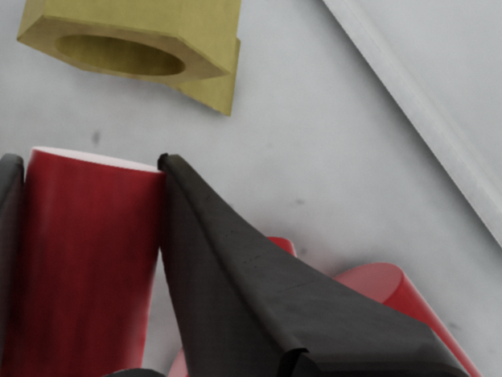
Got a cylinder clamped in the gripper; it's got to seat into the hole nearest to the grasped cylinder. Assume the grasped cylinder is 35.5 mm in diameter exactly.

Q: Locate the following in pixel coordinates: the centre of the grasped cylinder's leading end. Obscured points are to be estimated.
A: (100, 158)
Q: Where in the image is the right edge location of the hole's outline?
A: (184, 70)
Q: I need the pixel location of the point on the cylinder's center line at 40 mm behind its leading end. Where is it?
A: (71, 324)
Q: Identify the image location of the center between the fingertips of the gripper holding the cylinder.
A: (93, 177)
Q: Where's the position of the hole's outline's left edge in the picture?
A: (53, 45)
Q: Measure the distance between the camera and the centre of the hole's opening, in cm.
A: 12.4 cm
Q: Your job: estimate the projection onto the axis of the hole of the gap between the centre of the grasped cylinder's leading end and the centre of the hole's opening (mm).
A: 28.6 mm
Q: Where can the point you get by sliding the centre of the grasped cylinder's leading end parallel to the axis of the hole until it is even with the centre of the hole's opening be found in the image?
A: (121, 51)
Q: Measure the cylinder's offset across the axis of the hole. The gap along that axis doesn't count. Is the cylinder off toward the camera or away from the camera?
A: toward the camera
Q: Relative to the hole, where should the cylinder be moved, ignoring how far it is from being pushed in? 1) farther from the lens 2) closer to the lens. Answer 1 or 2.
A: 1
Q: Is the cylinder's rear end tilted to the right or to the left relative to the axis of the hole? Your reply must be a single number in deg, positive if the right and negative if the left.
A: 1
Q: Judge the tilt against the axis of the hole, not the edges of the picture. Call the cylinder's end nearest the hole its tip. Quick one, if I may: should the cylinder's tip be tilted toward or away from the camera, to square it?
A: Away
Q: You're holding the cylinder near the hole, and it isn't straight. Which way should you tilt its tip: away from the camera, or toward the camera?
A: away
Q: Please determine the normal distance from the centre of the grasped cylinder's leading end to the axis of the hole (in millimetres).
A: 7.0 mm
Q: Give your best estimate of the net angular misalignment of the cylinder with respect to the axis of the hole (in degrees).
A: 4°
